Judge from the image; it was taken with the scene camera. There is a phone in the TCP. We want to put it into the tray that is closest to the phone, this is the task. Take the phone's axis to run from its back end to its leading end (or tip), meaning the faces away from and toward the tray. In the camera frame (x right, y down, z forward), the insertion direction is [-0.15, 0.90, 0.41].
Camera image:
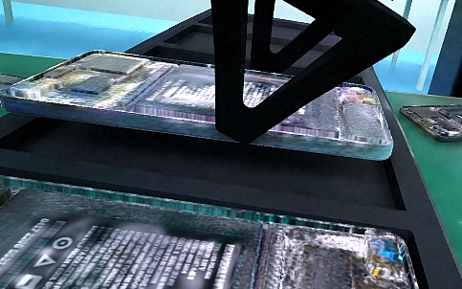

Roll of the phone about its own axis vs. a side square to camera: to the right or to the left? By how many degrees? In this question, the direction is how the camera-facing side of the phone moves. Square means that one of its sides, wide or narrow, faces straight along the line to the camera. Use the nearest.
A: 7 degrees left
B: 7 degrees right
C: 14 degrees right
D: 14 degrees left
D
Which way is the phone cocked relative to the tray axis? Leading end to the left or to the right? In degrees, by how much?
1 degree right
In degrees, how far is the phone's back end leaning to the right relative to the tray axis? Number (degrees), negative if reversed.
-1
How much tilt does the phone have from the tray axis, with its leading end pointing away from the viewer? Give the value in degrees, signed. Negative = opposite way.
0
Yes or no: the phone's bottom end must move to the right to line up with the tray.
Yes
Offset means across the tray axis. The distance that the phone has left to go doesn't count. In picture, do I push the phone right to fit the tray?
Yes
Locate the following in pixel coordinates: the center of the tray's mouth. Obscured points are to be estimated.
(222, 135)
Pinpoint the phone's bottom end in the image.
(217, 103)
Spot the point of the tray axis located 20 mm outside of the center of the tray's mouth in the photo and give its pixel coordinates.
(225, 100)
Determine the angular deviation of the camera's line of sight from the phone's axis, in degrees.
66
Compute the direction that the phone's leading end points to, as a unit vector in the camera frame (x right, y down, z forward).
[-0.13, 0.90, 0.41]
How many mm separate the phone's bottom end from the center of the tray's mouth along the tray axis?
18.1 mm
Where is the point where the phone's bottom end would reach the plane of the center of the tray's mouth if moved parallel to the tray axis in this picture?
(215, 135)
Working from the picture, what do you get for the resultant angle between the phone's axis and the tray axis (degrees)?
2
